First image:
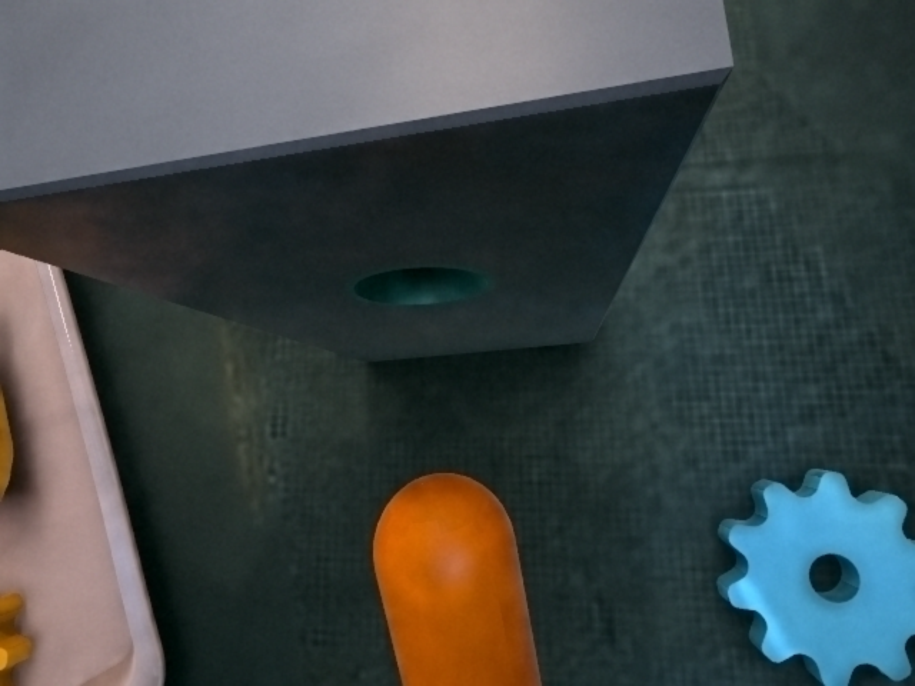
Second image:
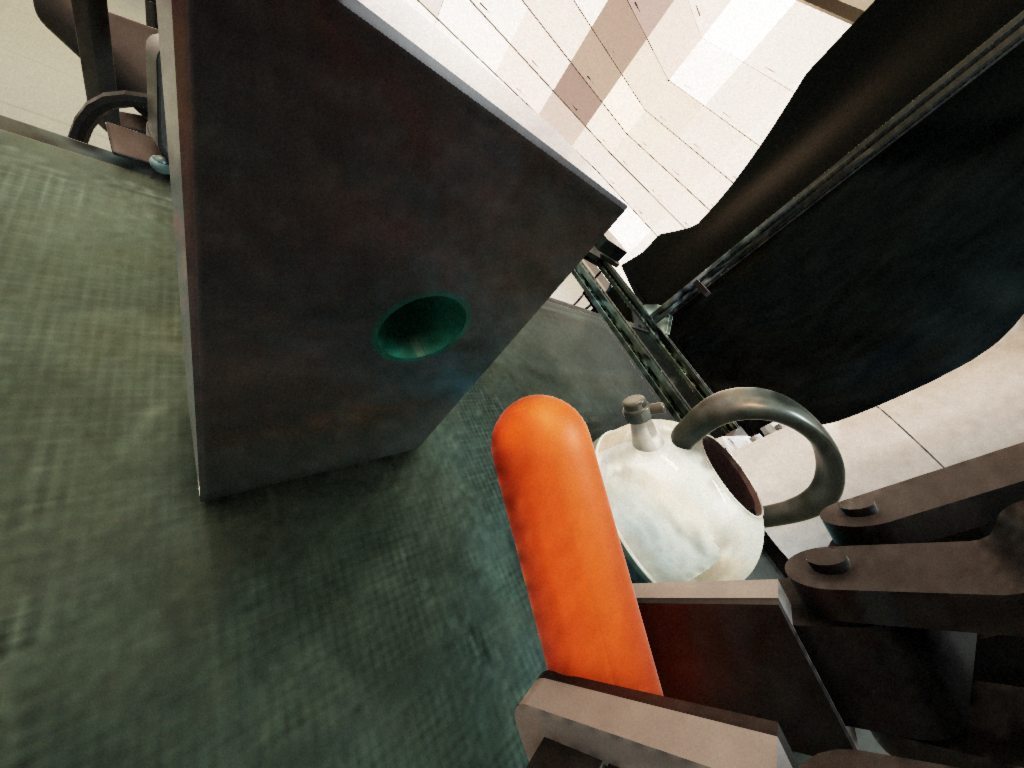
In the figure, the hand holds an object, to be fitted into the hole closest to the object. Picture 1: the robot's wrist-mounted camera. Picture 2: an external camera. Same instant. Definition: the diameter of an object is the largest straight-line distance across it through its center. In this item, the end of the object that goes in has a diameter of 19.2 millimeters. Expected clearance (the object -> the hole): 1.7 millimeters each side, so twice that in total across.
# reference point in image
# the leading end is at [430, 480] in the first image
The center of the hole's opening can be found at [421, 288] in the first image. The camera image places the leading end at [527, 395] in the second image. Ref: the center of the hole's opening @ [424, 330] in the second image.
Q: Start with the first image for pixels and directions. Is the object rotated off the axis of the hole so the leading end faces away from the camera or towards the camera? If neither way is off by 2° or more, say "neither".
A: towards
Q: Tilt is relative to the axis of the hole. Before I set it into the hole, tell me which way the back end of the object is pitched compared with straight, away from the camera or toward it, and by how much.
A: Away from the camera by 20°
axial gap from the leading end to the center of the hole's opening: 29.8 mm
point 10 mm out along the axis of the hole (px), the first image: [424, 347]
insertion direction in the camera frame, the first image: [-0.07, -0.99, 0.16]
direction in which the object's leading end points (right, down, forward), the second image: [-0.26, -0.96, 0.07]
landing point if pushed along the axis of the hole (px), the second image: [464, 286]
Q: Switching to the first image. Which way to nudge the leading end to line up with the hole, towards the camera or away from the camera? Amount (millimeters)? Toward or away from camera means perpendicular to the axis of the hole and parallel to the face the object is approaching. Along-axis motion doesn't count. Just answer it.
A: away, 15.5 mm
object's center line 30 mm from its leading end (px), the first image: [471, 675]
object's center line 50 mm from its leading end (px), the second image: [598, 658]
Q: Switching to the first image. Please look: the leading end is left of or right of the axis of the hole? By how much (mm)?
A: left, 0.2 mm
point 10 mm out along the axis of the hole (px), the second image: [440, 362]
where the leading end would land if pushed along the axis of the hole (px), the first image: [418, 258]
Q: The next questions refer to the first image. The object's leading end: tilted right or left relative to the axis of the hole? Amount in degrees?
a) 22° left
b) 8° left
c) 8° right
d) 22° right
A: b
